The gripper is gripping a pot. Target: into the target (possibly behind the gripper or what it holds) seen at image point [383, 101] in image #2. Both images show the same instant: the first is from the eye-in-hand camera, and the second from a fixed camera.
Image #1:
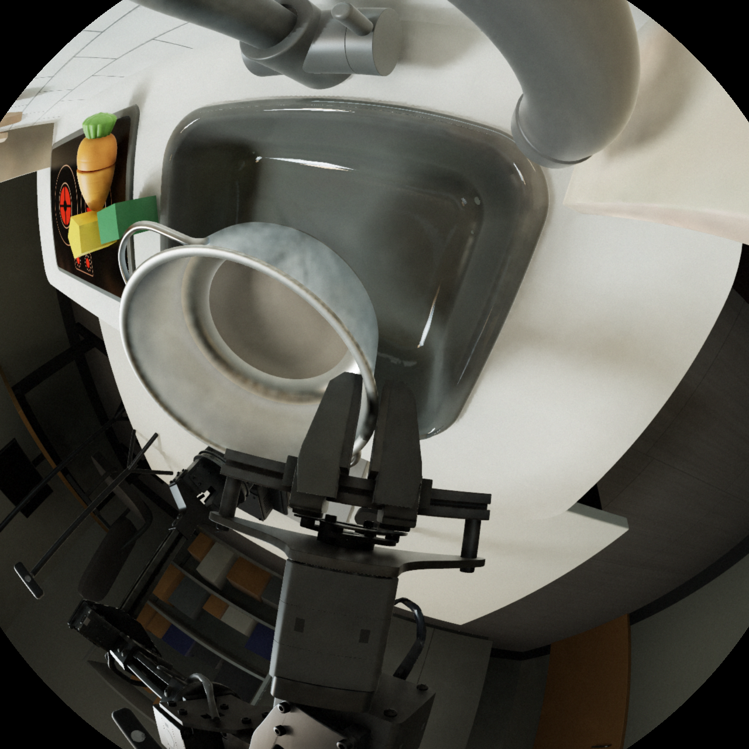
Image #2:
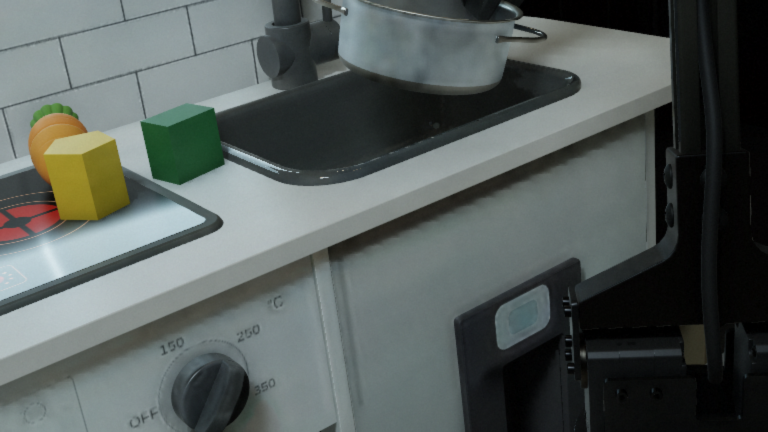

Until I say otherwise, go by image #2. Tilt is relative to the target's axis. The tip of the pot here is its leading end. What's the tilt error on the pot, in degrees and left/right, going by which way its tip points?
15.1° left
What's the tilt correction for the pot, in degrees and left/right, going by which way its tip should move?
15.1° right
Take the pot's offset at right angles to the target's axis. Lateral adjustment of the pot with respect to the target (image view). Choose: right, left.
Left
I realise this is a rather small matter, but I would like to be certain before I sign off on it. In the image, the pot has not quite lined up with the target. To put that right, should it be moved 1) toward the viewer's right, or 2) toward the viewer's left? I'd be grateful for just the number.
2
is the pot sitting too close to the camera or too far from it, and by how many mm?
too close to the camera, 13.0 mm
